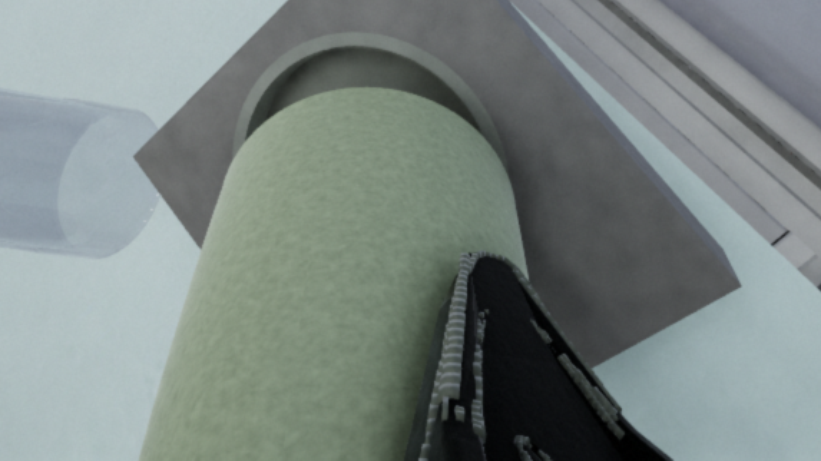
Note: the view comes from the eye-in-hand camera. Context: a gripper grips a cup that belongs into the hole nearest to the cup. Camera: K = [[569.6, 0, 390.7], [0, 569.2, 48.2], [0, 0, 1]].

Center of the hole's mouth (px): (359, 179)
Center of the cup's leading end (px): (367, 224)
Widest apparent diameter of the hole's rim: 272 px
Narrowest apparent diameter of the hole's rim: 238 px
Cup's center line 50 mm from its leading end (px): (356, 374)
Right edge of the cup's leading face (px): (515, 218)
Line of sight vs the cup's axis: 34 deg
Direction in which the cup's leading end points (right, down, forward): [0.00, -0.28, 0.96]
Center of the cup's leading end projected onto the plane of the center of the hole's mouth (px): (386, 202)
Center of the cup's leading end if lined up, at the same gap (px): (338, 198)

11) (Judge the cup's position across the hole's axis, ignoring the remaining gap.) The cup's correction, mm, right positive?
-8.7 mm

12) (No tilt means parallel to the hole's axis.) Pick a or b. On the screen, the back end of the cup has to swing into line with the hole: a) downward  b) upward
b

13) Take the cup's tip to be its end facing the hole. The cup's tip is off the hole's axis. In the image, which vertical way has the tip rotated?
Up

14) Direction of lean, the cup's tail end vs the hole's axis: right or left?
Right

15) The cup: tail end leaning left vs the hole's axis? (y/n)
No

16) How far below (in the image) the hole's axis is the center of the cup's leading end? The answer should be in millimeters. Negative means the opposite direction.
6.4

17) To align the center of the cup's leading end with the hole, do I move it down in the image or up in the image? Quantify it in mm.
Up, 6.4 mm
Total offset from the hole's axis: 10.8 mm
